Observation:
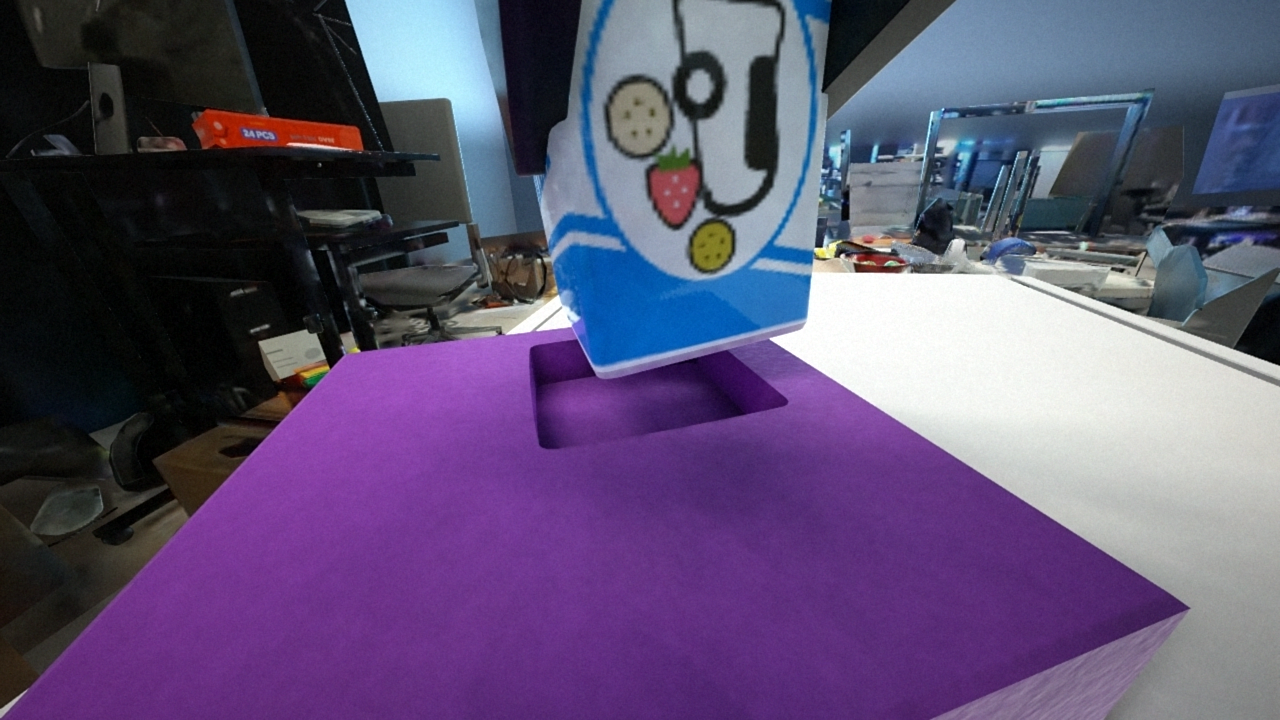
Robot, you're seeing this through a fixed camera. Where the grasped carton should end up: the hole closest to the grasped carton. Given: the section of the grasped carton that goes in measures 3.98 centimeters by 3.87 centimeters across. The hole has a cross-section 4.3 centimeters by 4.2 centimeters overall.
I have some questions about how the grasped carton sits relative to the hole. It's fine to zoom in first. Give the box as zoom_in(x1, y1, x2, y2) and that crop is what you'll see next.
zoom_in(260, 0, 910, 650)
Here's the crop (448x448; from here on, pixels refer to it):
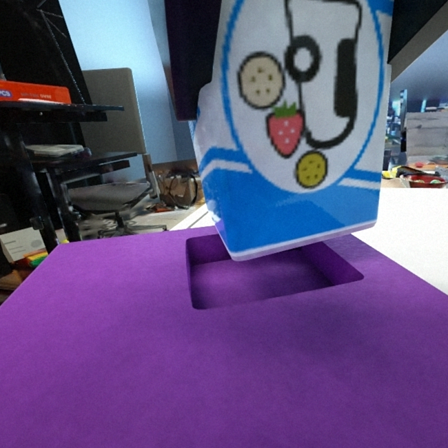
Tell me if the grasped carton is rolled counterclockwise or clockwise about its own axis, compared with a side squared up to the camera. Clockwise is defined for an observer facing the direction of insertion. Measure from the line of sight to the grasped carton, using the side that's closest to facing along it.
counterclockwise
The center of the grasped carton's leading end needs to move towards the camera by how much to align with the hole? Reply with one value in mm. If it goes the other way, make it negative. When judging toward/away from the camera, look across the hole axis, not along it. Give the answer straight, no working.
+5.8
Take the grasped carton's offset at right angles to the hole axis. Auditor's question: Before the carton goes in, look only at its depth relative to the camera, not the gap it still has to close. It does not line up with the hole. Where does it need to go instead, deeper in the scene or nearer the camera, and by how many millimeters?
Nearer the camera, 5.8 mm
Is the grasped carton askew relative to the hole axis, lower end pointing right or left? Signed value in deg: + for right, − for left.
+4
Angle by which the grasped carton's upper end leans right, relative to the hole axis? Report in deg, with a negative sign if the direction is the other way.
-4
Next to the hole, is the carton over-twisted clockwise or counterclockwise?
counterclockwise
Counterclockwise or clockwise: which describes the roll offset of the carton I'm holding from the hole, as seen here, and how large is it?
Counterclockwise, 2°.
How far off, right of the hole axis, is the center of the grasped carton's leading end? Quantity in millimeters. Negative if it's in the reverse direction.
+6.1
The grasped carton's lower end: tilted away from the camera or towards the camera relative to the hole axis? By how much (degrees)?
away, 4 degrees
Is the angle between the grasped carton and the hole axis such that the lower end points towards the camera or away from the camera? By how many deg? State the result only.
away, 4 degrees
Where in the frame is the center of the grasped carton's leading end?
[281, 219]
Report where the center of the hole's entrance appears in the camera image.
[260, 255]
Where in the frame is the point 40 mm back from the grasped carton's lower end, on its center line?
[268, 57]
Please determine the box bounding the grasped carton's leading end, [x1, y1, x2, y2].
[208, 191, 379, 266]
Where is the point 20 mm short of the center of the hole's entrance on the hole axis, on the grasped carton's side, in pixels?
[258, 185]
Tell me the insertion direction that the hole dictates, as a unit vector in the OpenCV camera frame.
[0.03, 0.91, 0.41]
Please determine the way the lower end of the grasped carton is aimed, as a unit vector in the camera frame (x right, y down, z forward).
[0.11, 0.88, 0.47]
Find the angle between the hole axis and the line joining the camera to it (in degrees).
64 degrees
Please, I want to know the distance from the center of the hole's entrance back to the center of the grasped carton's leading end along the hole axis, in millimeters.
8.6 mm
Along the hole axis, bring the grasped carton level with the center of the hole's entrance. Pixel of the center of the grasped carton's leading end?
[281, 246]
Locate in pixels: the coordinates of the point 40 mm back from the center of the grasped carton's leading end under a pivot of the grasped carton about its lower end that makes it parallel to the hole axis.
[280, 58]
